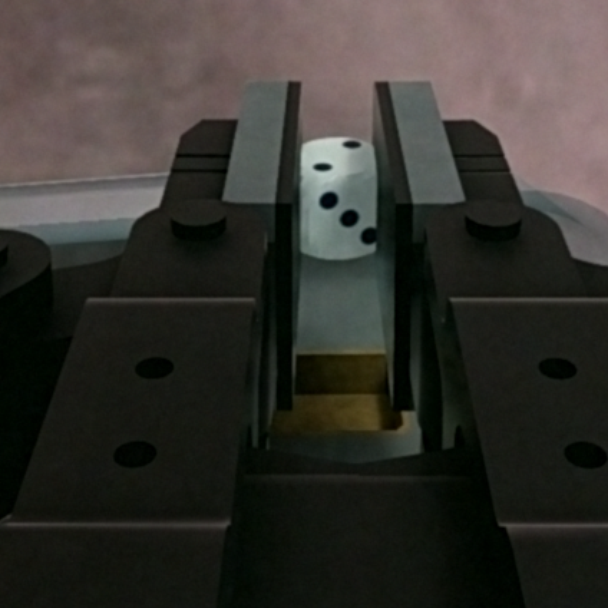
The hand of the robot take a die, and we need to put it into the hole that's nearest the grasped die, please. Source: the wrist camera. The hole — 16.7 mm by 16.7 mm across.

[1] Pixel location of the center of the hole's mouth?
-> (336, 390)

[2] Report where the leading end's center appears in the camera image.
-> (337, 238)

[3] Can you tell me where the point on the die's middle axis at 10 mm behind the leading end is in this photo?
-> (337, 163)

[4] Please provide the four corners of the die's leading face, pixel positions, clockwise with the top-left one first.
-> (283, 222), (367, 212), (393, 254), (303, 266)

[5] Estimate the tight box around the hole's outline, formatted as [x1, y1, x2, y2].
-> [273, 353, 404, 431]

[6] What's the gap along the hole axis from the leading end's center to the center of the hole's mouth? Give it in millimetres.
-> 27.8 mm

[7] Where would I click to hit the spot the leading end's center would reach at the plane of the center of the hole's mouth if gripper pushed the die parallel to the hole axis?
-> (334, 434)

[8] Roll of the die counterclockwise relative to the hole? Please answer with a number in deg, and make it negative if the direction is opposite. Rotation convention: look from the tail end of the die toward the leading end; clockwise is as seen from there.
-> 12

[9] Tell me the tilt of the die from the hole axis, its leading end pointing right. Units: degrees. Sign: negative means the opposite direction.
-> 1

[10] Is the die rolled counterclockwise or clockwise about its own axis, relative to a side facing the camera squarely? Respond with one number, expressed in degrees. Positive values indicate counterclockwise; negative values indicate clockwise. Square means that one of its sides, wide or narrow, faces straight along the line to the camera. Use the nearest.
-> 15

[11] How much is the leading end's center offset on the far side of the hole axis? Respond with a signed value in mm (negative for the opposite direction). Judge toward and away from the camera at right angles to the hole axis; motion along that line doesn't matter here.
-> -9.1

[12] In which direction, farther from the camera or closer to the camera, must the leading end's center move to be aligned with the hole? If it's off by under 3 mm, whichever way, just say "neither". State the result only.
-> Farther

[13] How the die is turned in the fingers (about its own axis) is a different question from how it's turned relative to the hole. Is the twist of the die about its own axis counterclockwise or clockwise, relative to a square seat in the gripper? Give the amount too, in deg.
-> Counterclockwise, 14°
